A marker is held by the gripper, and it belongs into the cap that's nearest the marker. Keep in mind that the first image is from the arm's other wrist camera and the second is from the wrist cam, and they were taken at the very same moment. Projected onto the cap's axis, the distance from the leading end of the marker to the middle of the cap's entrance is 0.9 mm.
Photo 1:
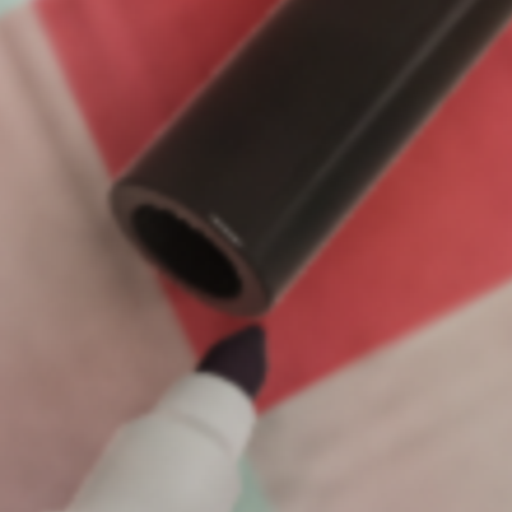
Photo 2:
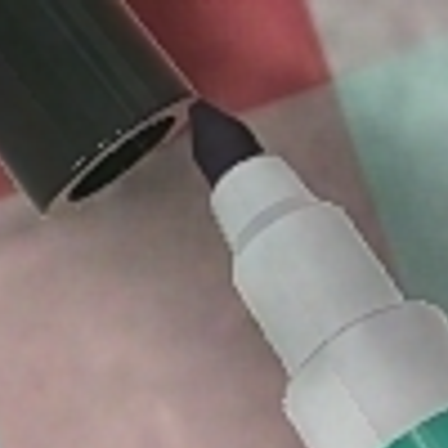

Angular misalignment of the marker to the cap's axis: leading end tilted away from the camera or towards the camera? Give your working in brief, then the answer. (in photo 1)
If it were straight, the marker would be seen about 71° from end-on
It's seen about 52° from end-on
Its rear end leans 71 - 52 = 19° towards the camera, so its leading end points away from the camera
=> away
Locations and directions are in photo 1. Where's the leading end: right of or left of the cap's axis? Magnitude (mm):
8.4 mm right
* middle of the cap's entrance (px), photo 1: (185, 252)
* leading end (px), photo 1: (257, 329)
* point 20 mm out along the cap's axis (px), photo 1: (22, 437)
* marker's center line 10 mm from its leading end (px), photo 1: (204, 418)
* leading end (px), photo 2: (195, 104)
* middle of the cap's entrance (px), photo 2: (121, 159)
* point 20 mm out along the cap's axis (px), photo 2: (274, 357)
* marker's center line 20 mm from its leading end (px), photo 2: (322, 298)
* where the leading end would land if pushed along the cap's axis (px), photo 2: (188, 95)
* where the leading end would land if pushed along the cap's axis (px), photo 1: (265, 320)
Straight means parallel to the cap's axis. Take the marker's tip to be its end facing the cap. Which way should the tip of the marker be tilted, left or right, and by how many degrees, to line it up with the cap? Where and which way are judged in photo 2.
Left, 4 degrees
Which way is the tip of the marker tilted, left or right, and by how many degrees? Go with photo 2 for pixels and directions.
Right, 4 degrees
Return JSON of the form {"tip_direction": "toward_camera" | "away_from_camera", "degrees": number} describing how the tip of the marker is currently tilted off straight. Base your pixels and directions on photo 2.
{"tip_direction": "away_from_camera", "degrees": 21}
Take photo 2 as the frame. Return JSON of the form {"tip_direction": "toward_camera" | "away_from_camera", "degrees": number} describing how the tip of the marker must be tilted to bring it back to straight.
{"tip_direction": "toward_camera", "degrees": 21}
